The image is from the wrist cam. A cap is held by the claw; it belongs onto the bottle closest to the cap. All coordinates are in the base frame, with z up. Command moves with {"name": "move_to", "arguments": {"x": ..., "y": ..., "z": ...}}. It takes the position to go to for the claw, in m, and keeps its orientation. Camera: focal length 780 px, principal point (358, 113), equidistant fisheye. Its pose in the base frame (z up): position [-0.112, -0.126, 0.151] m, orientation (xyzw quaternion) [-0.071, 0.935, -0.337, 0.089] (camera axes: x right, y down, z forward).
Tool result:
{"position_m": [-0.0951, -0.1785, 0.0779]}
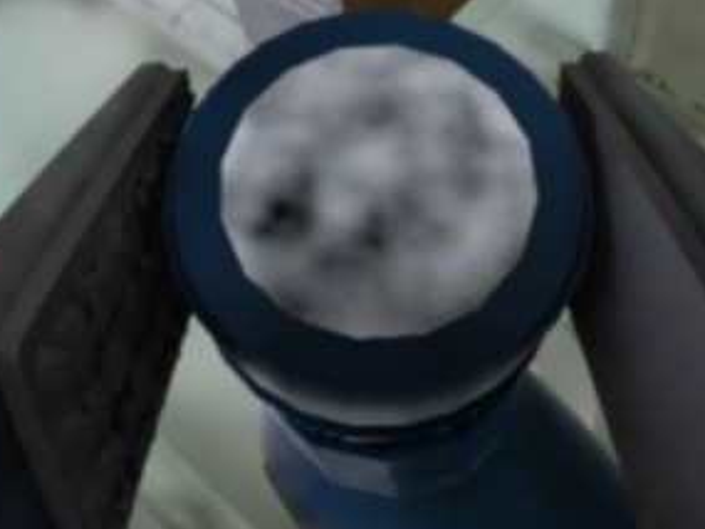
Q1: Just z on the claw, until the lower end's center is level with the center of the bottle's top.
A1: {"name": "move_to", "arguments": {"x": -0.0951, "y": -0.1785, "z": 0.0682}}
